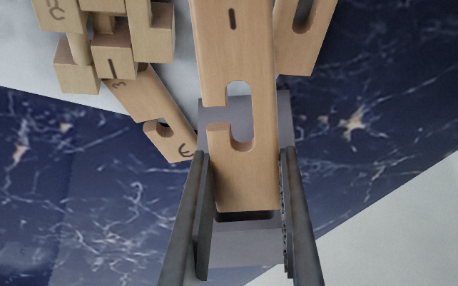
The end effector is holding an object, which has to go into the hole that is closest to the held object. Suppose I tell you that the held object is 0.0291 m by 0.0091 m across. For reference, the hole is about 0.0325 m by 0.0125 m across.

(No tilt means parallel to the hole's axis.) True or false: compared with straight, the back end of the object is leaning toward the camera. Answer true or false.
false
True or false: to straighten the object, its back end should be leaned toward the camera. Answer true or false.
true
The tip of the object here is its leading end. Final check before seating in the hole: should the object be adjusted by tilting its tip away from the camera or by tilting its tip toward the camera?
It should be adjusted by tilting its tip 28° away from the camera.
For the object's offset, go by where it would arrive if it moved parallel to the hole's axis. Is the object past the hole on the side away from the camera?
No
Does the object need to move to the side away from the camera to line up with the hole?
Yes
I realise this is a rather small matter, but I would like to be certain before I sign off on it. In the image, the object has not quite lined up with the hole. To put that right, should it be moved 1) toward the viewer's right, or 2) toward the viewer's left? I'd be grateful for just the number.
2
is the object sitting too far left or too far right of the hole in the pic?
too far right
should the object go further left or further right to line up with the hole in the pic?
further left
